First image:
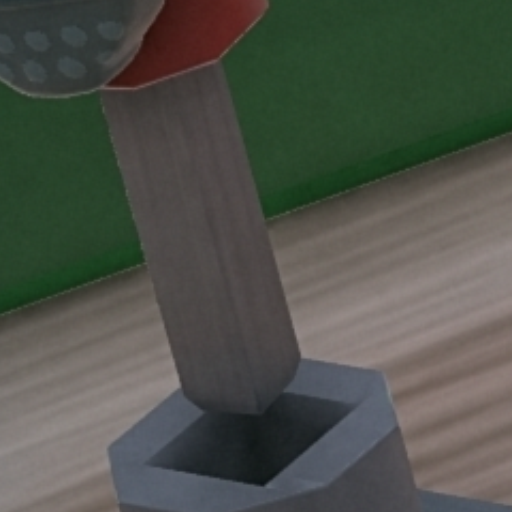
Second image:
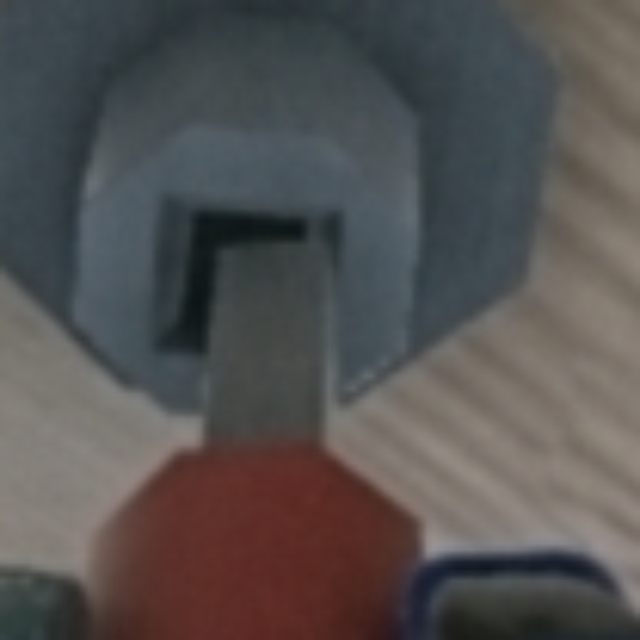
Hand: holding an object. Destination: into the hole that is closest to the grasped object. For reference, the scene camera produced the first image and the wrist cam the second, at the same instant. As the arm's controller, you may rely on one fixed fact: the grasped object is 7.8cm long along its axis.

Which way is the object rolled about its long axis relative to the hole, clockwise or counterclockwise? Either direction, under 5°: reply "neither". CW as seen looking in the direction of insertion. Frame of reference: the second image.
counterclockwise
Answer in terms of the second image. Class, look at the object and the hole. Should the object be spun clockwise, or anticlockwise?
clockwise
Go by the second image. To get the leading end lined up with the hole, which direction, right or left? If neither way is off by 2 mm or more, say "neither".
left
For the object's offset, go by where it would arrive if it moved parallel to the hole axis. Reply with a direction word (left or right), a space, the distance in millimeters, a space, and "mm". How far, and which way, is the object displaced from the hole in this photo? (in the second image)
right 2.5 mm
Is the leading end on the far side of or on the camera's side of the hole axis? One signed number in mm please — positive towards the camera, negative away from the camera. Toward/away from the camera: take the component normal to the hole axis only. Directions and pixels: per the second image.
1.6
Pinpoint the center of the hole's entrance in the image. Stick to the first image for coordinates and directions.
x=251, y=434
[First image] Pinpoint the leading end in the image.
x=248, y=396
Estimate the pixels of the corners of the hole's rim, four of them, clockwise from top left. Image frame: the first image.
x=151, y=462, x=239, y=388, x=350, y=407, x=262, y=482
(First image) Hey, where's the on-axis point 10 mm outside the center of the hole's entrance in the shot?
x=221, y=331
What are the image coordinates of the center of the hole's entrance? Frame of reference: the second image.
x=244, y=281
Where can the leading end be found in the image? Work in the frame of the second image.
x=279, y=278
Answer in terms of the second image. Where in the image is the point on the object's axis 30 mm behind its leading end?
x=263, y=531
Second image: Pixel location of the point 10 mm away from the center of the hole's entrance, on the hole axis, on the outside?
x=237, y=354
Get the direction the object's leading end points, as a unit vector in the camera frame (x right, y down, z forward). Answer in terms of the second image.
[-0.04, -0.69, 0.73]
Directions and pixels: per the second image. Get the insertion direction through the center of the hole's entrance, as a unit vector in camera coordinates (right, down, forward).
[-0.03, -0.68, 0.73]
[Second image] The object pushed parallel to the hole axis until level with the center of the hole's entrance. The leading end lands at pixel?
x=280, y=265
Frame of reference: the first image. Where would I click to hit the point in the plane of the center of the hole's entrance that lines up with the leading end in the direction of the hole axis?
x=254, y=417
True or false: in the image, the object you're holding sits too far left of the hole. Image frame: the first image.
False
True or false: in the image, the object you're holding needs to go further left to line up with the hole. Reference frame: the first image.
True
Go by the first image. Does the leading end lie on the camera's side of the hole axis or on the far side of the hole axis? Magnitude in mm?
far side, 2.9 mm
